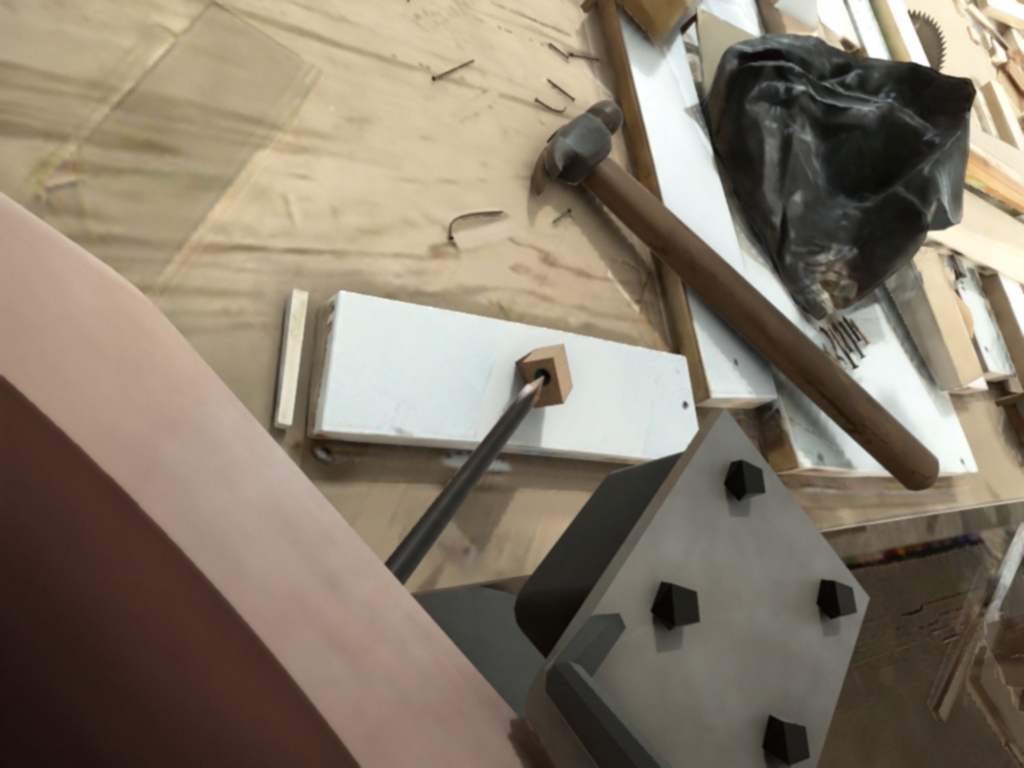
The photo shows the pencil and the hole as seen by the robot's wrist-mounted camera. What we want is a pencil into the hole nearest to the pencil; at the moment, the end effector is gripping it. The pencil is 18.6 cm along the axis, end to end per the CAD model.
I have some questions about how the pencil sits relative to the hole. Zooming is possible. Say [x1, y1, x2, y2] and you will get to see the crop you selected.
[490, 320, 590, 420]
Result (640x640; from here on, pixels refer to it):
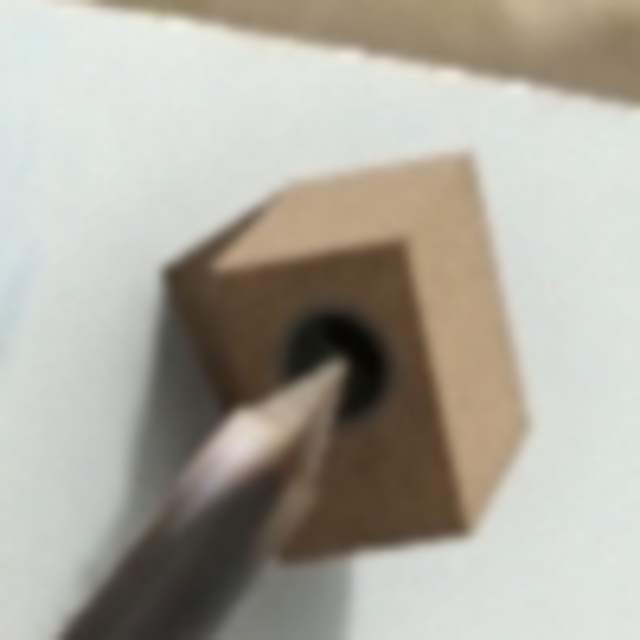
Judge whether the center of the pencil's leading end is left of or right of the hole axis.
right
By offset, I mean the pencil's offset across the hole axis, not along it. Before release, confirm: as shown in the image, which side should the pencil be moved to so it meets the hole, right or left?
Left
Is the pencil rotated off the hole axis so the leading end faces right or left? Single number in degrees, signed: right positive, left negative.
8
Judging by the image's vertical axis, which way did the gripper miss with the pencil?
Up
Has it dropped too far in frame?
No
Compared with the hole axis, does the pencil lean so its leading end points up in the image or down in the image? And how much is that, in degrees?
up, 10°
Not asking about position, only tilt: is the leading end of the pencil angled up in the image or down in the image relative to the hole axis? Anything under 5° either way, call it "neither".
up
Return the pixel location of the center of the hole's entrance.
(335, 365)
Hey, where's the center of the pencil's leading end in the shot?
(340, 366)
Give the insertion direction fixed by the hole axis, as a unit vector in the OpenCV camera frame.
[0.23, -0.26, 0.94]
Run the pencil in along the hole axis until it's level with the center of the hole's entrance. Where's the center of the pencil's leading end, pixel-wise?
(365, 332)
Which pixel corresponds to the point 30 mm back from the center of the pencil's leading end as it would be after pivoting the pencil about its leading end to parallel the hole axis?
(240, 501)
